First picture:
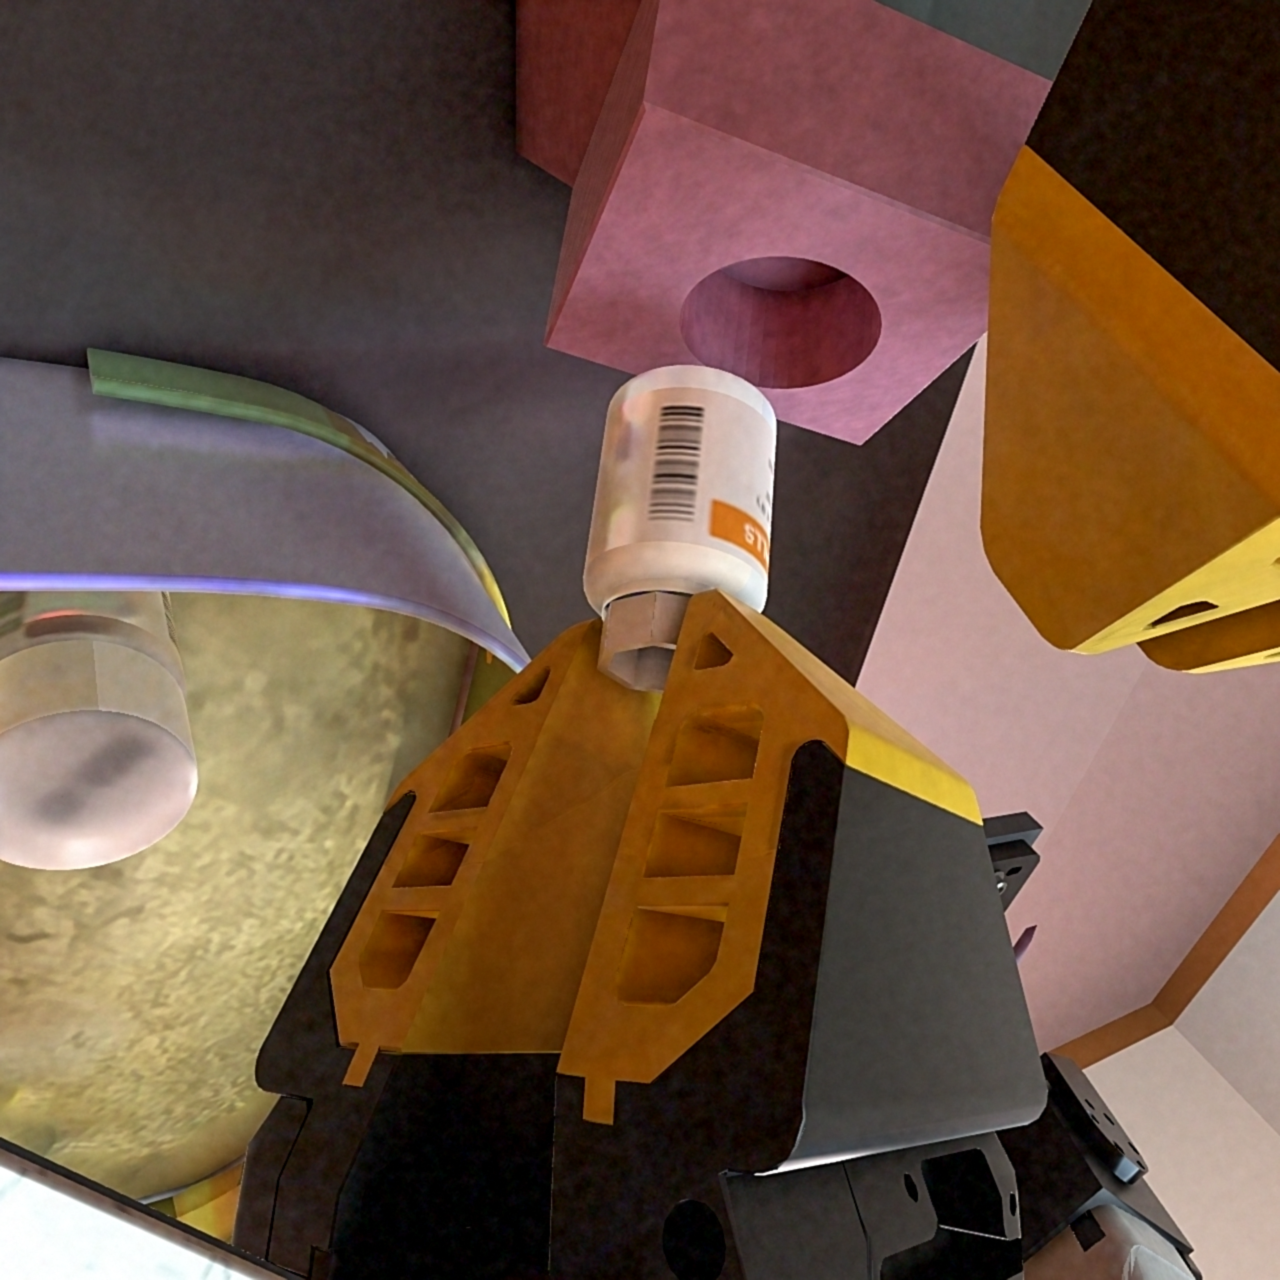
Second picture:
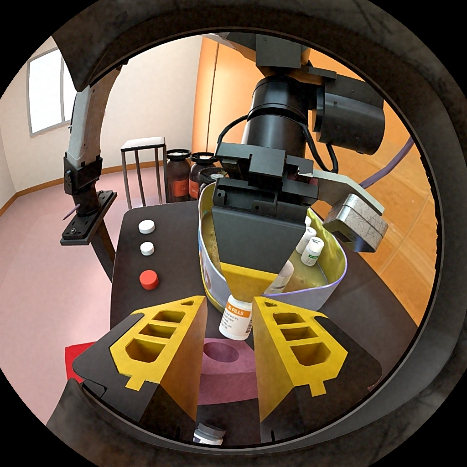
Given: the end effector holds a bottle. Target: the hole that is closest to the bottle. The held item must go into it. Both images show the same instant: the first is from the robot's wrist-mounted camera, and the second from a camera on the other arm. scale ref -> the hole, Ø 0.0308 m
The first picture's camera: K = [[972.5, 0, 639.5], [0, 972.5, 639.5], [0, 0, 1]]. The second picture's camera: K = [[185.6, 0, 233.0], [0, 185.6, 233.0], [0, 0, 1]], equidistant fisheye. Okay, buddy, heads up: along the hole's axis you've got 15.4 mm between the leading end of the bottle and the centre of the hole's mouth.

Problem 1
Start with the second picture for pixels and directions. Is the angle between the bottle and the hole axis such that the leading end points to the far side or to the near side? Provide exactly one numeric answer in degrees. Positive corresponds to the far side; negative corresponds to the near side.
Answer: 3.3
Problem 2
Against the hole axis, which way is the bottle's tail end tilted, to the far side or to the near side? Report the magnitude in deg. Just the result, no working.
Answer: 3.3 degrees to the near side
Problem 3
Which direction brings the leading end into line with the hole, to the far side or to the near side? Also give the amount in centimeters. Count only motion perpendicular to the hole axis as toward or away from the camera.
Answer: 1.1 cm to the near side
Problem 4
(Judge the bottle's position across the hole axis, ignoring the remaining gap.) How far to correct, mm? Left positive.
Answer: 5 mm
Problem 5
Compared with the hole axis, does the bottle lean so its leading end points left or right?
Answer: Left
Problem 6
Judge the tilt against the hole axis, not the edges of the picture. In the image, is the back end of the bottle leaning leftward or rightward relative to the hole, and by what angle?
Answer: Rightward, 2.2°
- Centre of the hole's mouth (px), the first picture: [778, 328]
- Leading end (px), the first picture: [692, 417]
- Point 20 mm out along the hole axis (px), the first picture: [768, 440]
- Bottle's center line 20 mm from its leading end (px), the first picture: [680, 530]
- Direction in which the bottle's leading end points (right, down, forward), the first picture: [0.11, -0.91, 0.41]
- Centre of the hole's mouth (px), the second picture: [221, 351]
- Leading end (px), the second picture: [233, 332]
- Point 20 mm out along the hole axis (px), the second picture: [227, 331]
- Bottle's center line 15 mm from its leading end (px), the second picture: [238, 317]
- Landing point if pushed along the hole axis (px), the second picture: [228, 347]
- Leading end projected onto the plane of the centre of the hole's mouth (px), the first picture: [702, 334]
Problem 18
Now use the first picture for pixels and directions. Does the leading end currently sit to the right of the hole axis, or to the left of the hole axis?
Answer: Left
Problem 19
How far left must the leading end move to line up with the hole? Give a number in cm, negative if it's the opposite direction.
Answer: -1.2
